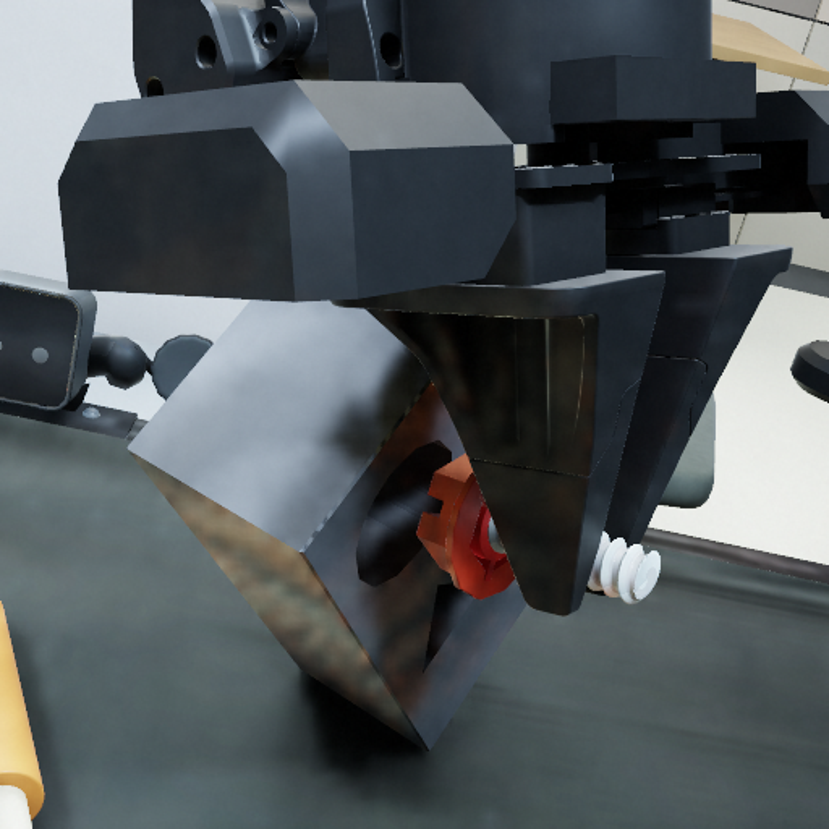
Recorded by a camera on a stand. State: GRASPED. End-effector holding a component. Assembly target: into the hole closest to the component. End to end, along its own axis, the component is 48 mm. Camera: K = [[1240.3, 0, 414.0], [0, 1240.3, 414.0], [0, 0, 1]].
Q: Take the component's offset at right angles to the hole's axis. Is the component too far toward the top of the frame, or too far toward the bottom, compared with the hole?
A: Too far toward the top

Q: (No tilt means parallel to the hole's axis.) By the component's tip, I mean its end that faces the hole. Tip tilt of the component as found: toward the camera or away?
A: As found, the tip is tilted 13° away from the camera.

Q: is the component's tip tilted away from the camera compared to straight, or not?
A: yes

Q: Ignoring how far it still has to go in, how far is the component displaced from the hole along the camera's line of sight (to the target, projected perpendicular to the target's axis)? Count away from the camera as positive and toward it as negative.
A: +8 mm

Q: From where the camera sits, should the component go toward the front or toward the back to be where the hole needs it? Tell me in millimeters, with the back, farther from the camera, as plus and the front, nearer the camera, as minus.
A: -8 mm

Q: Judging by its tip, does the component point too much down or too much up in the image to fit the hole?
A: down

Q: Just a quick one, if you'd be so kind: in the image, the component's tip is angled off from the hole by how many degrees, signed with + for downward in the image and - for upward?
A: +6°
